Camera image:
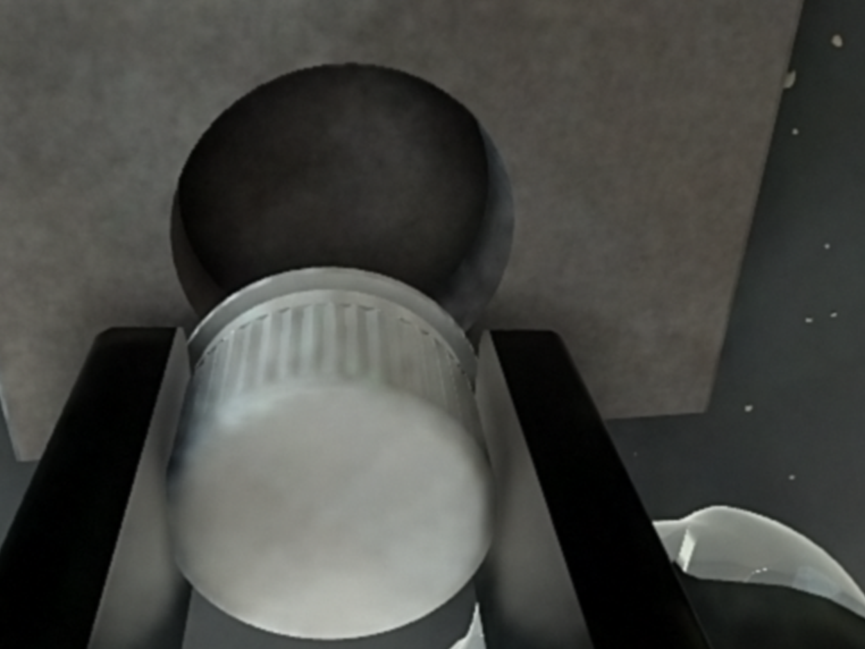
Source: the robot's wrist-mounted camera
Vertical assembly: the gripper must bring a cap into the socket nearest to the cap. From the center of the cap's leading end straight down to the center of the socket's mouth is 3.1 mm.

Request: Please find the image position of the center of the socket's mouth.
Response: (344, 240)
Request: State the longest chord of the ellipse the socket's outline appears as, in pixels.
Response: 345
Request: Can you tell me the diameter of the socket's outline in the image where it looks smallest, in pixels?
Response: 318
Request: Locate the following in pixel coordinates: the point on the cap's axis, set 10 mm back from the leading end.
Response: (329, 474)
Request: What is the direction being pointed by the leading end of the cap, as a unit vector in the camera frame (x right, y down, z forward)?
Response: [-0.02, -0.55, 0.83]
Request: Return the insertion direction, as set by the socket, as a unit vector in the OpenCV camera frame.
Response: [-0.10, -0.55, 0.83]
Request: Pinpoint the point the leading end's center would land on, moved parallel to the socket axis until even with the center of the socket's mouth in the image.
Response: (326, 385)
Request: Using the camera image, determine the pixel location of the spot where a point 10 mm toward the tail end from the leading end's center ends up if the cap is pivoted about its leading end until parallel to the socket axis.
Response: (338, 474)
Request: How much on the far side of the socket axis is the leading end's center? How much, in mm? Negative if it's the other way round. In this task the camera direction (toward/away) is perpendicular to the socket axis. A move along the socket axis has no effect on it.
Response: 13.9
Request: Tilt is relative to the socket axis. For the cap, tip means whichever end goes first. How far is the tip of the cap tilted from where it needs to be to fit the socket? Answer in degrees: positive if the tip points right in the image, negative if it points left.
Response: +4°
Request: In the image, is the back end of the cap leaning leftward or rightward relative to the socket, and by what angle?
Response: Leftward, 4°
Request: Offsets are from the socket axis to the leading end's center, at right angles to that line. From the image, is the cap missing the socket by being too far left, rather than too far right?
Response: Yes
